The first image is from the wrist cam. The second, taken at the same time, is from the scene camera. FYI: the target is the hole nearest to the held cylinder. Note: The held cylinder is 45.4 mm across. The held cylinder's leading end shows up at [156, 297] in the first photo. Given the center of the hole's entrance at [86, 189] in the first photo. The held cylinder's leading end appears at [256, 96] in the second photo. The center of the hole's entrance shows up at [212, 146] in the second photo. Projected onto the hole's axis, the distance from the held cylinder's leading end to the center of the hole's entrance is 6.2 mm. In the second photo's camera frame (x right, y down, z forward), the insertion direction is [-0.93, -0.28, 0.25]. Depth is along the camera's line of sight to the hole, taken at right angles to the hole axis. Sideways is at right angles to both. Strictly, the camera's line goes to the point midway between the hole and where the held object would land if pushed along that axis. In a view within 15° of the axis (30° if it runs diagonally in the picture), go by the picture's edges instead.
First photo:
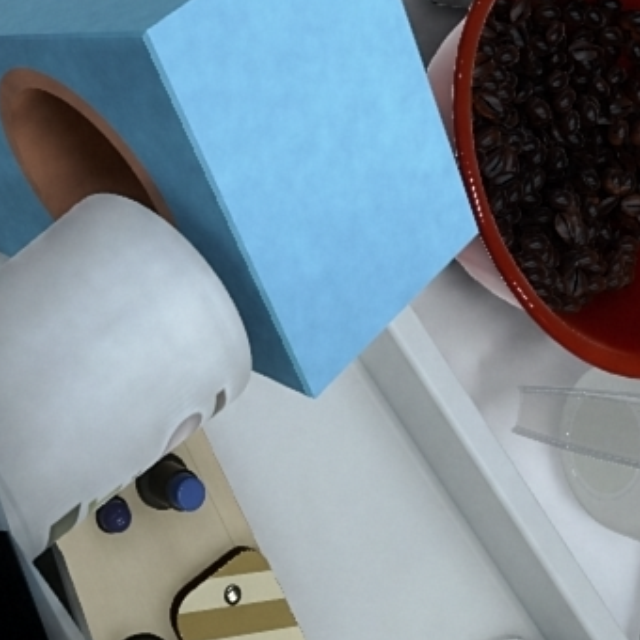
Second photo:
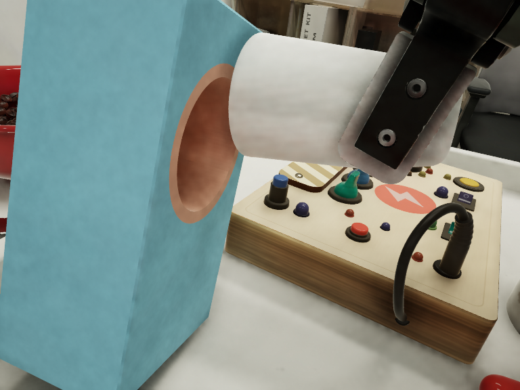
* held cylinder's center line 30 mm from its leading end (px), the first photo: [33, 396]
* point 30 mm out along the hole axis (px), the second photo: [292, 168]
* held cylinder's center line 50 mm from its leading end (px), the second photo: [391, 115]
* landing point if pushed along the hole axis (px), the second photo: [241, 93]
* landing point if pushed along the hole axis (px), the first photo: [179, 277]

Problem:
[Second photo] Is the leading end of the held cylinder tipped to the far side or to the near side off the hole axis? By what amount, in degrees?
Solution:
far side, 5 degrees

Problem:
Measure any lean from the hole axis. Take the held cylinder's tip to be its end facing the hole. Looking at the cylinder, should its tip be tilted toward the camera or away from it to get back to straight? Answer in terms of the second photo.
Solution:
toward

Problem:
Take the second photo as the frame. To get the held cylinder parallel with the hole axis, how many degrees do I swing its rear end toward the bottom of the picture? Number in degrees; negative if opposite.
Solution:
4

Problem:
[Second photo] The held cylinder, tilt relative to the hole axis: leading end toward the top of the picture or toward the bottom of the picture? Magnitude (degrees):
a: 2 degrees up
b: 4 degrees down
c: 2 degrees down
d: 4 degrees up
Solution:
b

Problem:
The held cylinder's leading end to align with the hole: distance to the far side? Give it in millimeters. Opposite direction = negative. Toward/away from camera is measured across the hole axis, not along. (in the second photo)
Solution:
-15.5

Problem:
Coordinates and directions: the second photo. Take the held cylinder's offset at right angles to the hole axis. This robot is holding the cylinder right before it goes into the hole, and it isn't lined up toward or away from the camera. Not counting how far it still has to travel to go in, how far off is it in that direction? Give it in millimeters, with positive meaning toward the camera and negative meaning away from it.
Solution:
-15.5 mm

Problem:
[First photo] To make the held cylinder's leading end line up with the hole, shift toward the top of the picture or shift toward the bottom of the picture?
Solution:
up
